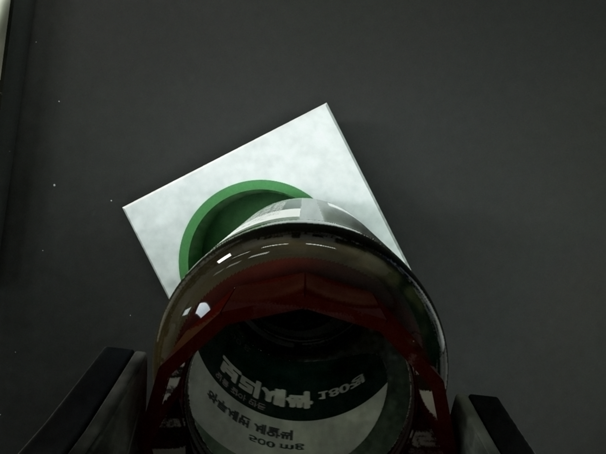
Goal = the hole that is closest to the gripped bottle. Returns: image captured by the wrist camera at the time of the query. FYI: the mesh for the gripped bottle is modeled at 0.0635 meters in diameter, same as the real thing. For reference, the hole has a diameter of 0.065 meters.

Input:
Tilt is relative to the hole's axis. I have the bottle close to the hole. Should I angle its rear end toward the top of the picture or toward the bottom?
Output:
Top

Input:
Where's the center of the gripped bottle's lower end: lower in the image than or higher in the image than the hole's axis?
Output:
lower

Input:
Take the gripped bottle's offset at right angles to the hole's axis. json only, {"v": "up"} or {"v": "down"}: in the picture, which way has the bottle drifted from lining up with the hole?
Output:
{"v": "down"}

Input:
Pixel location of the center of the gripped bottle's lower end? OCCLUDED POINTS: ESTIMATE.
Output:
(303, 274)

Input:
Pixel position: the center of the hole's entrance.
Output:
(260, 262)

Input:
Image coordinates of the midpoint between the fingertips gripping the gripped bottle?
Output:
(297, 416)

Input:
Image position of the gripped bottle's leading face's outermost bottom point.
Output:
(303, 345)

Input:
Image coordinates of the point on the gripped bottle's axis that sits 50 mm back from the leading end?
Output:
(301, 314)

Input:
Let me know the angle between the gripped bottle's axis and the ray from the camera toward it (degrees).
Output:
14 degrees

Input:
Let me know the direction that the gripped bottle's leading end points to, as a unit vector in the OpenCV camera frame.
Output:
[0.01, -0.13, 0.99]

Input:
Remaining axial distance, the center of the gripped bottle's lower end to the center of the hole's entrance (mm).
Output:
Can't tell exactly from nearly end-on: roughly 0 to 19 mm. A look from the side would settle it.

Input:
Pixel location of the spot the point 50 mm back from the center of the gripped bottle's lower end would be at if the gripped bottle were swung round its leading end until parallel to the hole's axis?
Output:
(299, 296)

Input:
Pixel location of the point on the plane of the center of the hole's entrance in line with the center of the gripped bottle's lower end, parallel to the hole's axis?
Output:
(303, 270)
